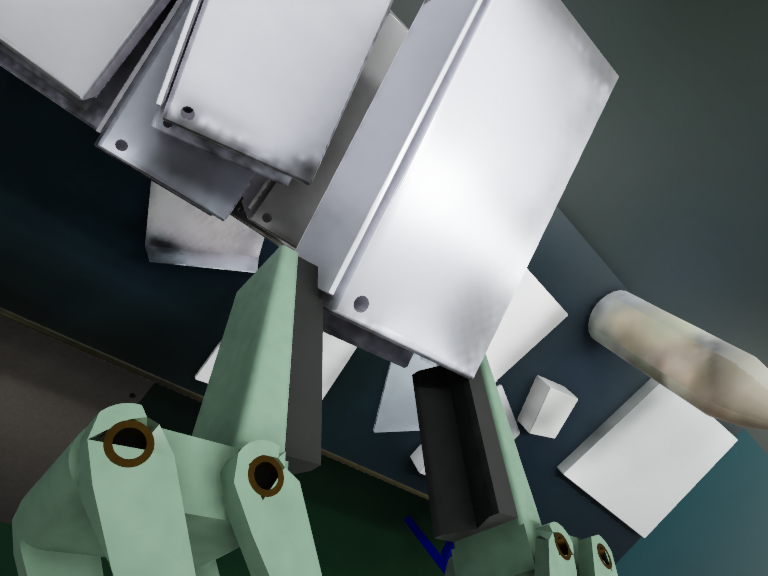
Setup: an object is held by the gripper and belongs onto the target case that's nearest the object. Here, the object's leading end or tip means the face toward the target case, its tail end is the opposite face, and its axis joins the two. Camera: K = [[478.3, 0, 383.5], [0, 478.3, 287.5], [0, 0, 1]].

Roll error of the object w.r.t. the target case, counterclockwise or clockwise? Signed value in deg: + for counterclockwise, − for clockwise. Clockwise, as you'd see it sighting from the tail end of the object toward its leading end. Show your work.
Across its leading end, its midline runs from (342, 340) to (497, 32)
Matched to the target case, that would run from (335, 336) to (502, 38)
So it's rolled about 3° counterclockwise
So: 3
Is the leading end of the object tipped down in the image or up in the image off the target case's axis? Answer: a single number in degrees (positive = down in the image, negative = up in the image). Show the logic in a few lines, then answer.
Leading end at (421, 182)
30 mm back along its center line: (485, 182)
If it were straight, that would be at (469, 206)
The difference has a component of 28.5 px up in the image
At about 3.95 px/mm, that's 28.5 / 3.95 = 7.2 mm
Its tail end leans asin(7.2 / 30) = 14° that way, so its leading end points down in the image
So: 14
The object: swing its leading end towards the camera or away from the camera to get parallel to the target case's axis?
away
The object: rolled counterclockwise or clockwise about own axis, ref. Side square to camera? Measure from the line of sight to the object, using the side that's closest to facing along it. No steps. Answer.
clockwise
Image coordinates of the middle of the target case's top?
(361, 153)
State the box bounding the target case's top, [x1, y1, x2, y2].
[254, 16, 468, 272]
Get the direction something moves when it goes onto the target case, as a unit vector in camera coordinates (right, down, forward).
[-0.35, -0.39, 0.85]
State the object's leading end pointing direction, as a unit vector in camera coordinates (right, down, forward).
[-0.49, -0.19, 0.85]
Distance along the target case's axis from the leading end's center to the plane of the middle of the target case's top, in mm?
61.9 mm
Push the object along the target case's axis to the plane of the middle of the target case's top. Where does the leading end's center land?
(361, 153)
